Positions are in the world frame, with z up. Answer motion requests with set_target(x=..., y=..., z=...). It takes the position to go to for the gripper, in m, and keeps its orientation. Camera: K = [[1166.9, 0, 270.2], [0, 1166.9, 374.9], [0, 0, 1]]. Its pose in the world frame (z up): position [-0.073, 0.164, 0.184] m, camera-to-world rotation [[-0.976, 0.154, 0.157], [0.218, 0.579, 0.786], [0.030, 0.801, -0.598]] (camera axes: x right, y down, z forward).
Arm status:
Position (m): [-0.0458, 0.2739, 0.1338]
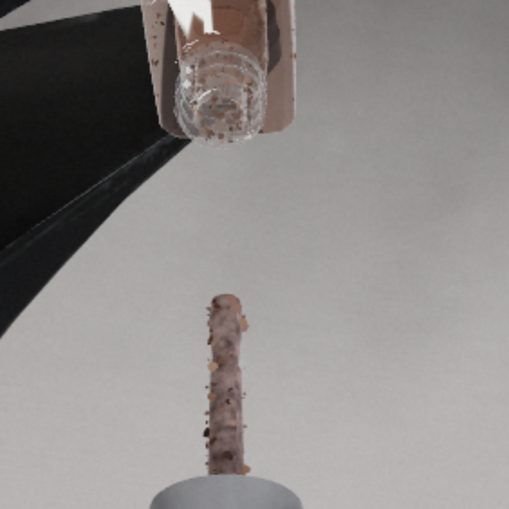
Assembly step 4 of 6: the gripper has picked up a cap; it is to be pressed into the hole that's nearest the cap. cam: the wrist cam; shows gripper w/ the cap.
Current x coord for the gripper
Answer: -0.0458
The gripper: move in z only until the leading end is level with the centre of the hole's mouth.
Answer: set_target(x=-0.0458, y=0.2739, z=0.0992)
